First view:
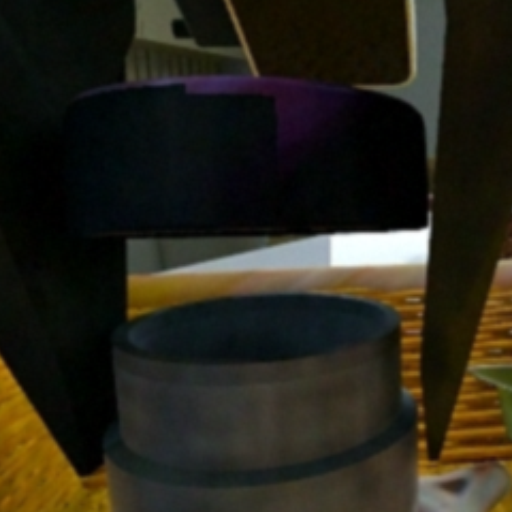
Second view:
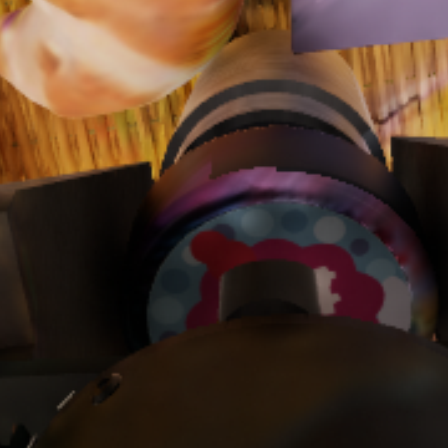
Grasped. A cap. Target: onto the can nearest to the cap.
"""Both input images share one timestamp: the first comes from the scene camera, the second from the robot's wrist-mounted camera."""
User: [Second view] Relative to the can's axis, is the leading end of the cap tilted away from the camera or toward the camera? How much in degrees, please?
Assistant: 8° toward
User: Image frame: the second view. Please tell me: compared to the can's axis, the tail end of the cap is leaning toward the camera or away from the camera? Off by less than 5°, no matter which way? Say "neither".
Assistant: away
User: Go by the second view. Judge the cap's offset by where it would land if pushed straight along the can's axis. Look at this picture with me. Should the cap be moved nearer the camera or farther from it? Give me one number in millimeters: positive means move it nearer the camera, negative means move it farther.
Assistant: +3.1 mm
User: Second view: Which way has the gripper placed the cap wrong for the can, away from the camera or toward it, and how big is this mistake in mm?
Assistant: Away from the camera, 3.1 mm.
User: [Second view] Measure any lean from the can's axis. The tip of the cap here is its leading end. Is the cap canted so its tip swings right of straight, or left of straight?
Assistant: Left
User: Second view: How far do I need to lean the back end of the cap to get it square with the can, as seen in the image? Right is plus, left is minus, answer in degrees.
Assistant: -2°
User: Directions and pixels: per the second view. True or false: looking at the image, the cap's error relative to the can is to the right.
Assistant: True
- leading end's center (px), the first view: (261, 233)
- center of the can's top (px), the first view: (263, 320)
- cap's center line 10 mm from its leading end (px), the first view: (258, 165)
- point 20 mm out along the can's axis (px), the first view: (255, 182)
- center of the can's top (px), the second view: (273, 218)
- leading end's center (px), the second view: (277, 261)
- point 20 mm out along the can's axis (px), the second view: (272, 262)
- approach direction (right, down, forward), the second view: [-0.02, -0.32, 0.95]
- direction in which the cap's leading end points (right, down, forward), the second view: [-0.05, -0.45, 0.89]
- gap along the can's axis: 12.3 mm
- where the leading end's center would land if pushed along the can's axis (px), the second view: (277, 234)
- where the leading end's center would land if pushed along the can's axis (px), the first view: (266, 315)
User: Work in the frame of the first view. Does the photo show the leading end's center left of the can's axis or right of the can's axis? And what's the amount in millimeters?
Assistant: 0.3 mm right
